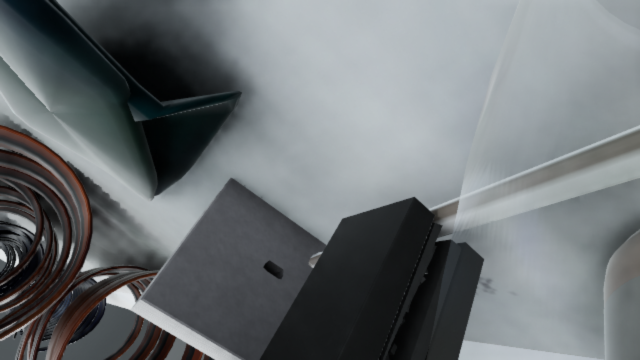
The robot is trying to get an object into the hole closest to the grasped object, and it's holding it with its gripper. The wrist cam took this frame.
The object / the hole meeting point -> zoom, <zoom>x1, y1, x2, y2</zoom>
<zoom>250, 220, 360, 330</zoom>
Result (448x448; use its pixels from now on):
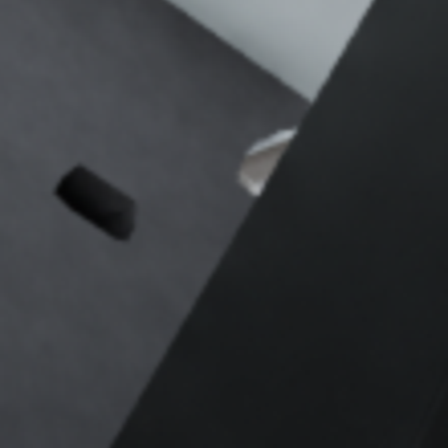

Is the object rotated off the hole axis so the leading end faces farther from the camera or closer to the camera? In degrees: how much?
Hard to tell from this view: probably between 10° closer and 21° farther. I'd look again from closer, or from another side.

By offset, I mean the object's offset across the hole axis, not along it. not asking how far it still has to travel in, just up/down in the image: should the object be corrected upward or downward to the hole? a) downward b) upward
b

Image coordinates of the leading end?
x=266, y=180

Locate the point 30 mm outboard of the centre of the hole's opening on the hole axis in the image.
x=229, y=149

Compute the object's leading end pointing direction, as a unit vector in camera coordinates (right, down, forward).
[-0.55, 0.36, 0.75]

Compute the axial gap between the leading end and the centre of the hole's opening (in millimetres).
34.7

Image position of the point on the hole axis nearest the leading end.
x=254, y=139

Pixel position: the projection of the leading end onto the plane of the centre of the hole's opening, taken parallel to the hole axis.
x=108, y=235
